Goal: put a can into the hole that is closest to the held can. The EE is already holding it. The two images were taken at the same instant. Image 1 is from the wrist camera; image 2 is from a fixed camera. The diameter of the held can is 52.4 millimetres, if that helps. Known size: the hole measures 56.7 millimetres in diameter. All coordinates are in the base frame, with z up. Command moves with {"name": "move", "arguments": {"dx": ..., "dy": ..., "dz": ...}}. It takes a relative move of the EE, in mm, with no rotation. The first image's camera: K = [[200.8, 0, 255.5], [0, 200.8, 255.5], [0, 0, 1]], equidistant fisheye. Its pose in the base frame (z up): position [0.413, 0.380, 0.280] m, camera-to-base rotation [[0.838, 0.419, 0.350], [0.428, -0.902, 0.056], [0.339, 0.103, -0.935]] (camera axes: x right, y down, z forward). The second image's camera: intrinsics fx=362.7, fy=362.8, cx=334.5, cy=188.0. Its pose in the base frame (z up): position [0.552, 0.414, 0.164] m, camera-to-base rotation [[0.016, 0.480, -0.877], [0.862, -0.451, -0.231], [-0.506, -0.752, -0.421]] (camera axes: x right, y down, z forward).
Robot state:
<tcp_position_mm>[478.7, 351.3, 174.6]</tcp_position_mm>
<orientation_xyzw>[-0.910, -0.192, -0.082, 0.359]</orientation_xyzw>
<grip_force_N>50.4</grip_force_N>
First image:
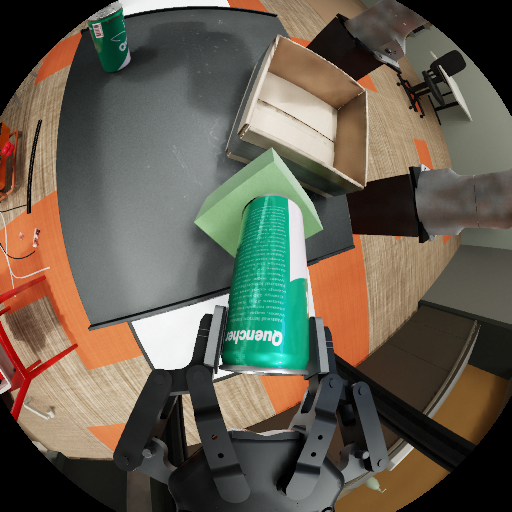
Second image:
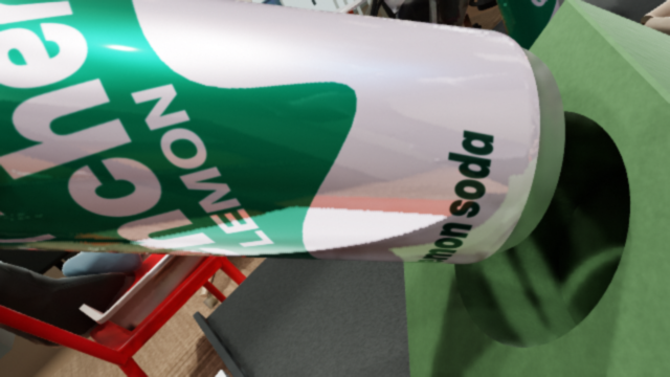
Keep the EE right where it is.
{"name": "move", "arguments": {"dx": 0.0, "dy": 0.0, "dz": 0.0}}
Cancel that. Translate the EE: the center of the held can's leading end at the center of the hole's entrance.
{"name": "move", "arguments": {"dx": 5.9, "dy": -2.6, "dz": -17.4}}
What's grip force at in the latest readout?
50.4 N
